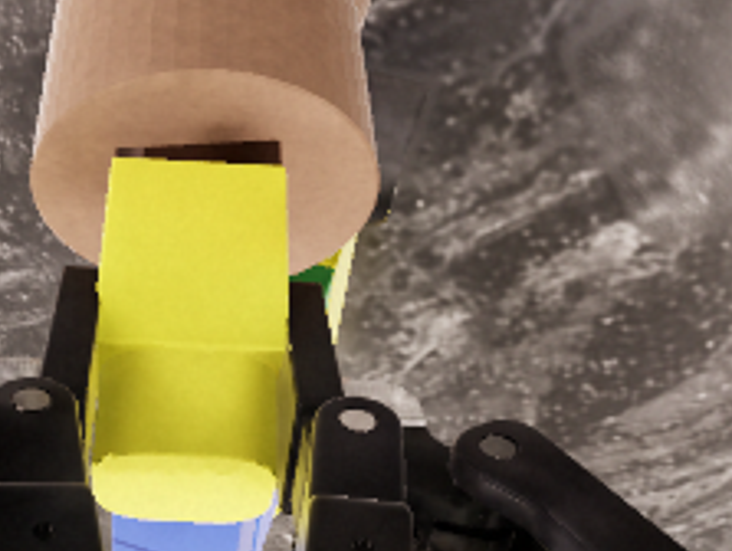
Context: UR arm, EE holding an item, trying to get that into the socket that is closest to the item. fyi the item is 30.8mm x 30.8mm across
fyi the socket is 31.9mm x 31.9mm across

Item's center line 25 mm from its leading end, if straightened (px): [194, 327]
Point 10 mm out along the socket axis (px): [204, 235]

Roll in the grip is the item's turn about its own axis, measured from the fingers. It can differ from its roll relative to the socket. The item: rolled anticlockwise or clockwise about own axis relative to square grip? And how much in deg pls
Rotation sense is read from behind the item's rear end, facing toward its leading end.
2° anticlockwise

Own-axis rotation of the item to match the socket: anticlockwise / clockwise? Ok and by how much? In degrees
8° anticlockwise

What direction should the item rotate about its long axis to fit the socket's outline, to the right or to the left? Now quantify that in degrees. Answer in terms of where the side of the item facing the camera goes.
8° left
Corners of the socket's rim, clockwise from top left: [114, 148], [280, 139], [286, 237], [137, 245]
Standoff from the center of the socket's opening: 12 mm

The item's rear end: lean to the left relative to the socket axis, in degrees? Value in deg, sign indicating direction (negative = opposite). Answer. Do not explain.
1
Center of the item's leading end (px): [195, 213]
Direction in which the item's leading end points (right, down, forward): [0.02, -0.72, 0.70]
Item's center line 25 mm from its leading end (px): [190, 328]
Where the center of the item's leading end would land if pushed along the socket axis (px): [196, 162]
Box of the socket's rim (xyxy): [114, 139, 286, 245]
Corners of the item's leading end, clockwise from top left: [111, 155], [286, 165], [270, 263], [115, 255]
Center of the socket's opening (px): [204, 195]

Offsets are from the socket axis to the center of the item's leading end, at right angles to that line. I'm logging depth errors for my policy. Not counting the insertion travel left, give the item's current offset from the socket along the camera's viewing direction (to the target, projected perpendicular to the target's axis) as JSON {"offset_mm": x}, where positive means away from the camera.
{"offset_mm": -10}

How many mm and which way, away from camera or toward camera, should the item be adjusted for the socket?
10 mm away from the camera.
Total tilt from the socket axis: 2°
